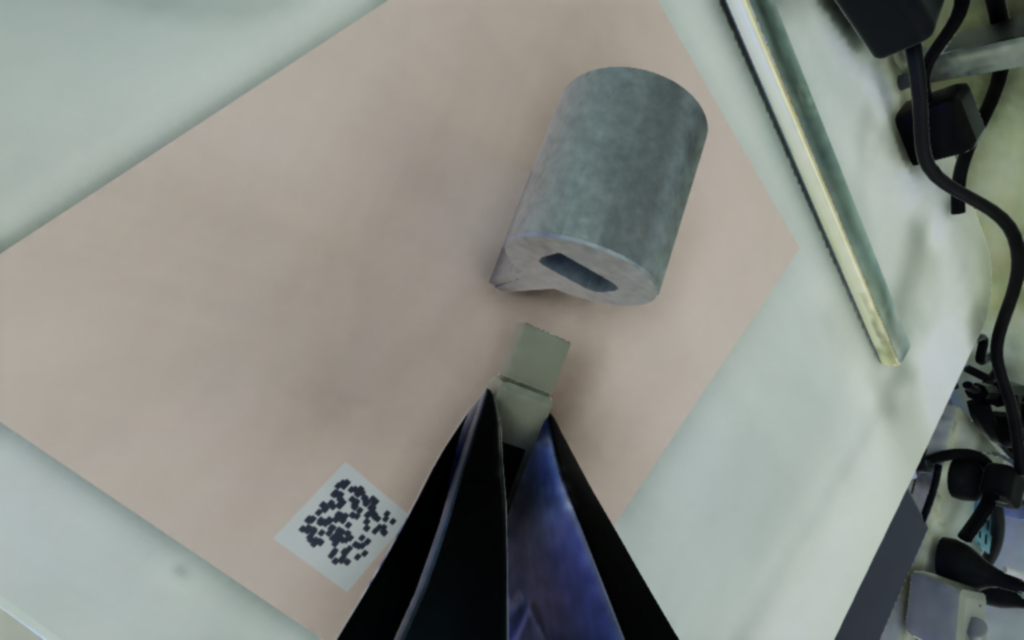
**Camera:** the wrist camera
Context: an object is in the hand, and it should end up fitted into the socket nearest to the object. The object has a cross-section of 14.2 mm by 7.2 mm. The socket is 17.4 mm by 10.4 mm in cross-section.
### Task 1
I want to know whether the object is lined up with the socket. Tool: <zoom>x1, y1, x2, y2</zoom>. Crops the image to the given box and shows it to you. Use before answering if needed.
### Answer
<zoom>460, 170, 720, 430</zoom>
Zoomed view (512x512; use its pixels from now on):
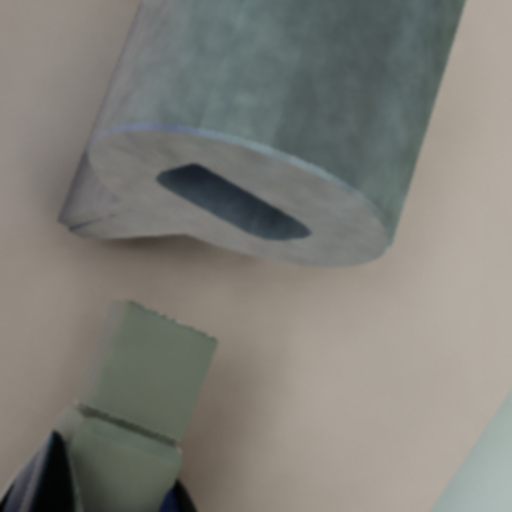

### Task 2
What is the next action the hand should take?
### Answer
Tilt the object's back end 5° towards the camera, pivoting on its leading end. Turn it 2° clockwise, as seen from its back end. Shift the object 3 mm right and 3 mm towards the camera. Then slide it straight in.

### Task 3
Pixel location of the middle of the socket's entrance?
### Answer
(233, 205)

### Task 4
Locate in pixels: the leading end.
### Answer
(166, 318)

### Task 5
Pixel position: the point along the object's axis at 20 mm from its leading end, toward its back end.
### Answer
(99, 493)

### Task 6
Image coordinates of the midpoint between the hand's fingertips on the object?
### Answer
(96, 495)

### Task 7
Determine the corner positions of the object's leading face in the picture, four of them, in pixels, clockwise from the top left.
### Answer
(110, 296), (128, 298), (221, 339), (200, 336)

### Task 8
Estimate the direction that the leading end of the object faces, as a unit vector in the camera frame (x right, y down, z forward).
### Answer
[0.36, -0.93, 0.10]

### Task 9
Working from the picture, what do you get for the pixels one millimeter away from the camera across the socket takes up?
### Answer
3.0

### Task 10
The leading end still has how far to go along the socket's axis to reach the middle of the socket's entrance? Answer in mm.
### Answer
13 mm

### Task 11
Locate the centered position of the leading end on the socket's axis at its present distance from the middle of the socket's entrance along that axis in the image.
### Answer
(193, 321)

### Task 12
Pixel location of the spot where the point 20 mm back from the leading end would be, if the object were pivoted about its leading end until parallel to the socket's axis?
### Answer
(104, 496)

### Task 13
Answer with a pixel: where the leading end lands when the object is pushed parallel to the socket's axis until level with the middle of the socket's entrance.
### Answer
(205, 206)
